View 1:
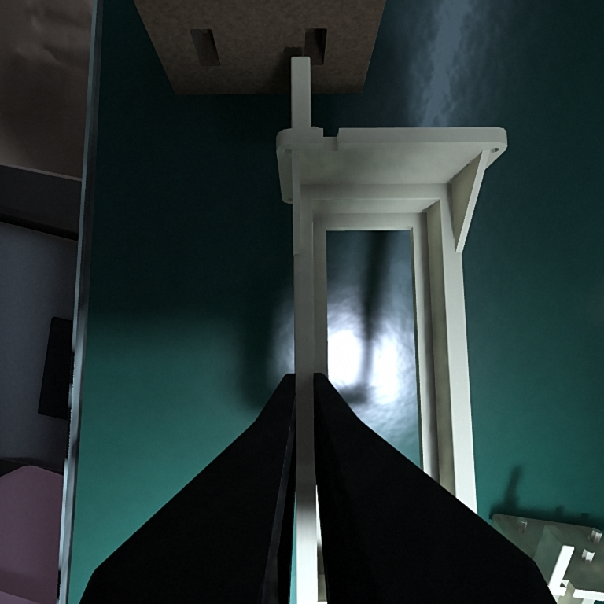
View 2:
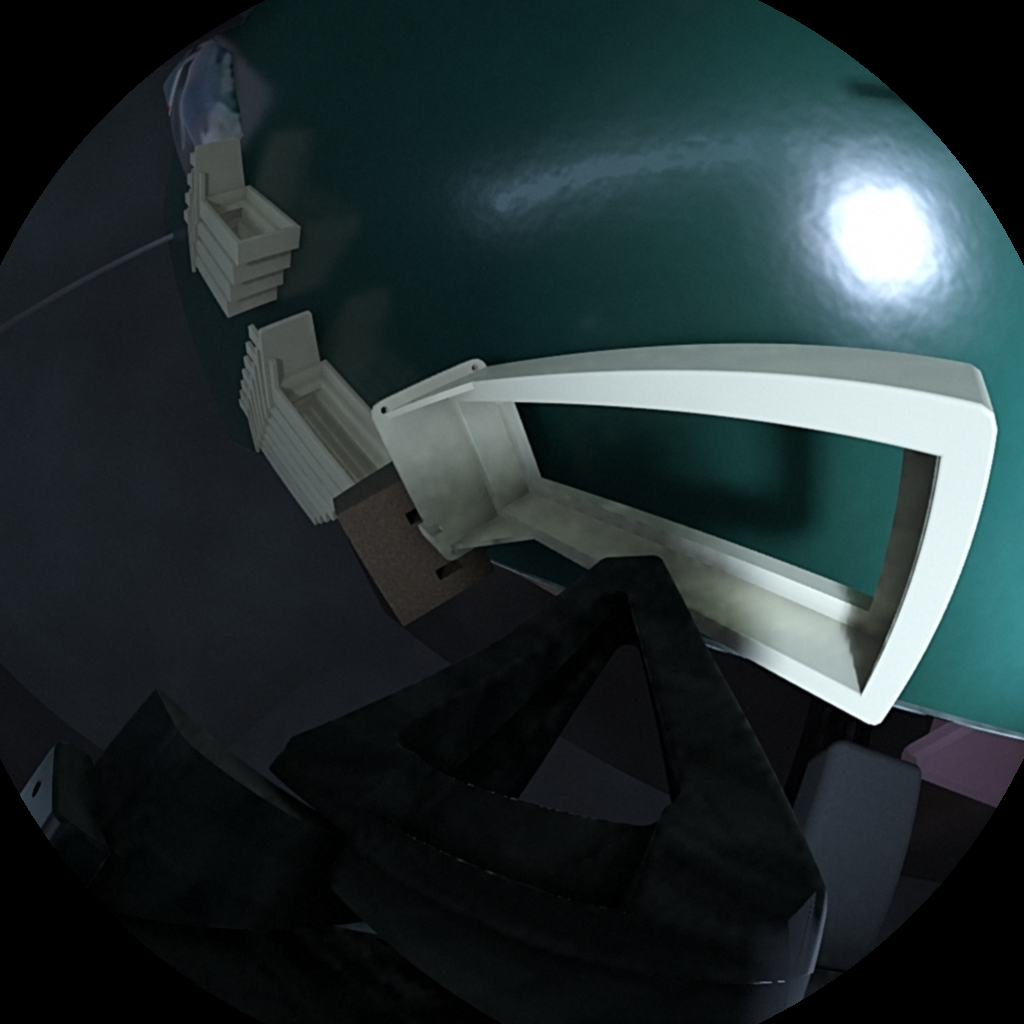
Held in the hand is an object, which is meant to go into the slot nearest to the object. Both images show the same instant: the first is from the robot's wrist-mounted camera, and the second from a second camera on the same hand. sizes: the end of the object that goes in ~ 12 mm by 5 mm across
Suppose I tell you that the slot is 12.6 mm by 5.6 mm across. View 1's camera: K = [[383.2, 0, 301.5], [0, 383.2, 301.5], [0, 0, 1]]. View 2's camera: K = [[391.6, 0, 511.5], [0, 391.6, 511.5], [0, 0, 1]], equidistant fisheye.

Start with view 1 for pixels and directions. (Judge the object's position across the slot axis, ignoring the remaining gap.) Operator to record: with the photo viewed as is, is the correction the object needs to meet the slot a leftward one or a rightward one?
Rightward
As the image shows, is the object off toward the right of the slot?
No
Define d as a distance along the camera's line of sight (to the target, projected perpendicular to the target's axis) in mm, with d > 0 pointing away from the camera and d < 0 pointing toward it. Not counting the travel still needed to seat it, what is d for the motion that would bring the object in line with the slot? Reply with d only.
-1.5
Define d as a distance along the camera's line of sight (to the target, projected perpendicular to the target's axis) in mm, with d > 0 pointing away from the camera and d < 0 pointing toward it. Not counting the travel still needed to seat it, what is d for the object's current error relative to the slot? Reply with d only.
1.5
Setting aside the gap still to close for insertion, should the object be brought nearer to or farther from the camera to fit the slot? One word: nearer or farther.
nearer
